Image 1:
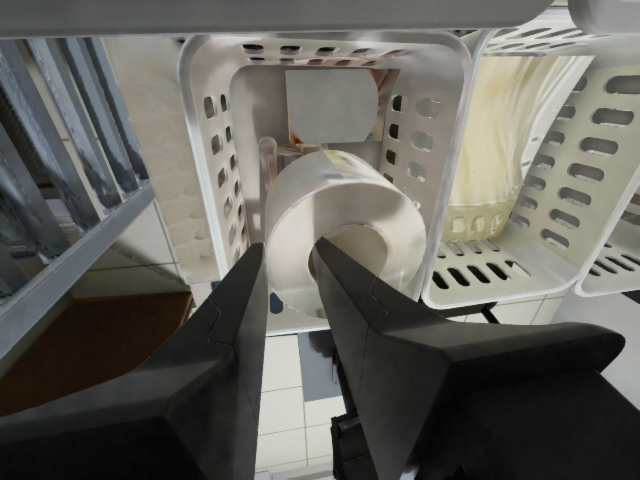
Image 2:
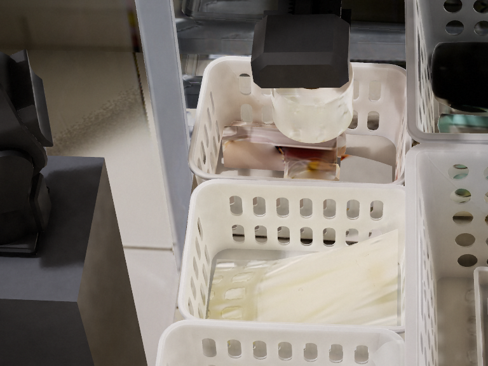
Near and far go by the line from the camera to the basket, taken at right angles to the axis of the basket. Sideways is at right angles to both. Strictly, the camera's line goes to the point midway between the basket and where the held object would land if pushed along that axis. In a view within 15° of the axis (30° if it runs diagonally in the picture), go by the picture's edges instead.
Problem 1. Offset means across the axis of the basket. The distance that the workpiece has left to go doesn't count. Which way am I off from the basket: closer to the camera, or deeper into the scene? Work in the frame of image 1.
Closer to the camera.
